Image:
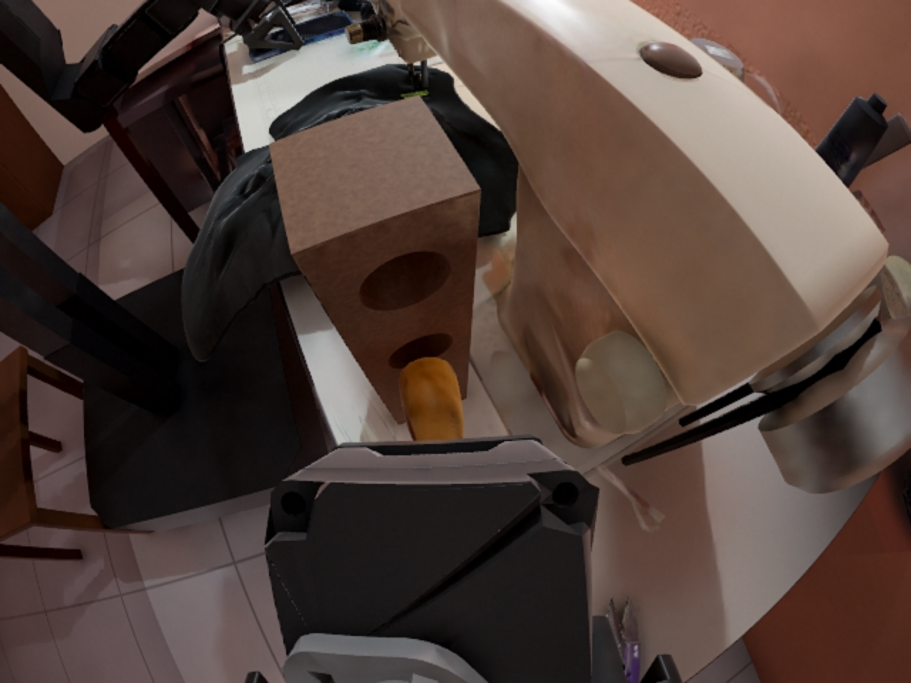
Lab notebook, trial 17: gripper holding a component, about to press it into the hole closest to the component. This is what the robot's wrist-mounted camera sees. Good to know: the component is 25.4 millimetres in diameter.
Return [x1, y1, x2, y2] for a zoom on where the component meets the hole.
[330, 300, 480, 450]
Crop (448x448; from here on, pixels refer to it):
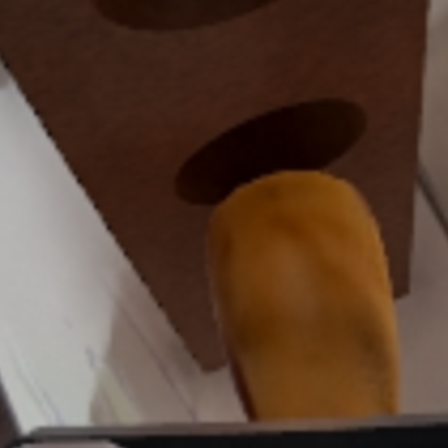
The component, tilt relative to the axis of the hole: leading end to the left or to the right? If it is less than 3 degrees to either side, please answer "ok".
right
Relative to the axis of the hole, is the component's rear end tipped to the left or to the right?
left
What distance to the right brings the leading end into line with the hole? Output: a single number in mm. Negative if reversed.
0.4
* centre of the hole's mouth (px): (271, 155)
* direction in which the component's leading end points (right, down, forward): [-0.20, -0.90, 0.38]
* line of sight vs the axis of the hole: 68 degrees
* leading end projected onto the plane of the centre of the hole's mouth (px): (271, 161)
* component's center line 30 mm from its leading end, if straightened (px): (358, 370)
